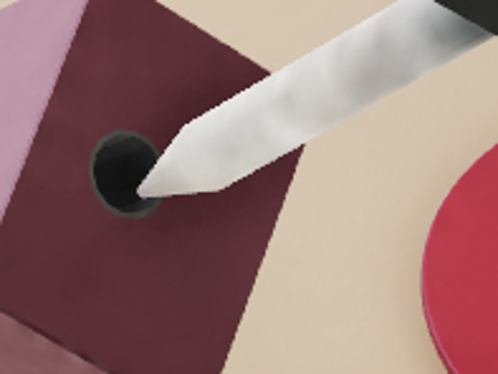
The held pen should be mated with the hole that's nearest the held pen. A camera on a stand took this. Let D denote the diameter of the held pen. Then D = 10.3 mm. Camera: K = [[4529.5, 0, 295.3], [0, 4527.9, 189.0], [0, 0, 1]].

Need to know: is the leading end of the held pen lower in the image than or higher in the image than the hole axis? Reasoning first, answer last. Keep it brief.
Leading end at (140, 193), hole at (128, 174)
Gap along the axis ≈ 0.9 mm
Pushed straight in, it lands at (137, 194)
Its miss has a component of 22.3 px down in the image
Scale that way ≈ 7.15 px/mm
Offset = 22.3 / 7.15 = 3.1 mm
=> Lower
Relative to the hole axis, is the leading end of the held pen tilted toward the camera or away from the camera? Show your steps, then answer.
If it were straight, the held pen would be seen about 33° from end-on
It's seen about 39° from end-on
Its rear end leans 39 - 33 = 6° away from the camera, so its leading end points toward the camera
=> Toward
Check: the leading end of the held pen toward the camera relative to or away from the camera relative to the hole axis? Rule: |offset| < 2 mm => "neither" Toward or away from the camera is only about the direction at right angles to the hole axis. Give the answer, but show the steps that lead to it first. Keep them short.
Leading end at (140, 193), hole at (128, 174)
Gap along the axis ≈ 0.9 mm
Pushed straight in, it lands at (137, 194)
Its miss has a component of 1.2 px away from the camera
Scale that way ≈ 5.98 px/mm
Offset = 1.2 / 5.98 = 0.2 mm
=> neither
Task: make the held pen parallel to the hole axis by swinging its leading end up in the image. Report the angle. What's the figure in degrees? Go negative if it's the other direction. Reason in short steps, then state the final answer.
Leading end at (140, 193)
50 mm back along its center line: (346, 75)
If it were straight, that would be at (337, 120)
The difference has a component of 38.5 px up in the image
At about 7.63 px/mm, that's 38.5 / 7.63 = 5.0 mm
Its rear end leans asin(5.0 / 50) = 6° that way, so its leading end points down in the image
=> +6
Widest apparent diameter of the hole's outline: 80 px
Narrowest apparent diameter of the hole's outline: 66 px
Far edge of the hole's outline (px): (159, 162)
